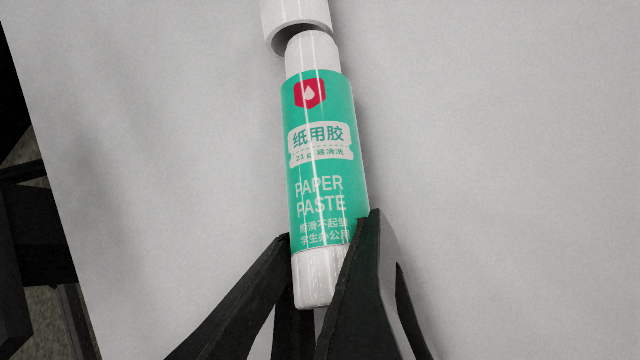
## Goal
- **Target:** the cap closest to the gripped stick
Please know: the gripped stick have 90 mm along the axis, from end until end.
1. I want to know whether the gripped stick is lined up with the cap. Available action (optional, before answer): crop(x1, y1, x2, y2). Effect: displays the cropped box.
crop(150, 0, 400, 250)
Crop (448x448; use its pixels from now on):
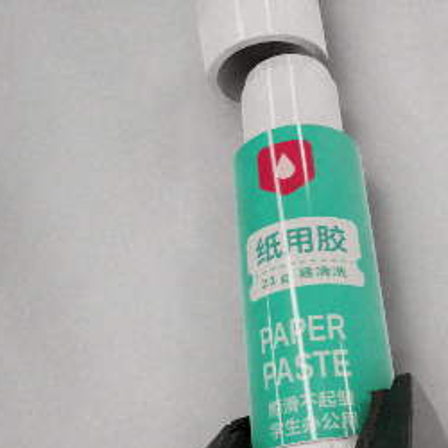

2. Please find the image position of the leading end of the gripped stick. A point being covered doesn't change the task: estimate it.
(287, 85)

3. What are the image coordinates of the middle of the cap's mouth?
(268, 76)

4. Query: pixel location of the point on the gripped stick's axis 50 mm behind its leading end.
(313, 311)

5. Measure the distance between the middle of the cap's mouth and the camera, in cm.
14.7 cm

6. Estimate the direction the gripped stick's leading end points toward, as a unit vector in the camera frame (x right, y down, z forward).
[-0.10, -0.93, 0.36]

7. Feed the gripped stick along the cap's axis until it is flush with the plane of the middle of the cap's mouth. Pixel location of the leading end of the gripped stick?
(286, 74)

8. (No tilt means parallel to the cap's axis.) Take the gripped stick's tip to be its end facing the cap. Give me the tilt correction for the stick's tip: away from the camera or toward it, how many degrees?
Toward the camera, 6°

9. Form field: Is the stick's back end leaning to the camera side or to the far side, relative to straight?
The back end leans 6° to the camera side.

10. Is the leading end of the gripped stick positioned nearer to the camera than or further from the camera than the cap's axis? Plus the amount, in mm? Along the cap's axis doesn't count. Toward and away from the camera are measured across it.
further, 0.5 mm

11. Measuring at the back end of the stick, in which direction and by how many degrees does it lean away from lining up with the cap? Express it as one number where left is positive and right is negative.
+3°

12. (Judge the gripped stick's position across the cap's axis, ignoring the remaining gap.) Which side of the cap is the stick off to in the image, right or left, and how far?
Right, 3.7 mm

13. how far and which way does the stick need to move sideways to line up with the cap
3.7 mm left

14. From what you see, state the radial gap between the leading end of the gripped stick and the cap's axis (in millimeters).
3.7 mm
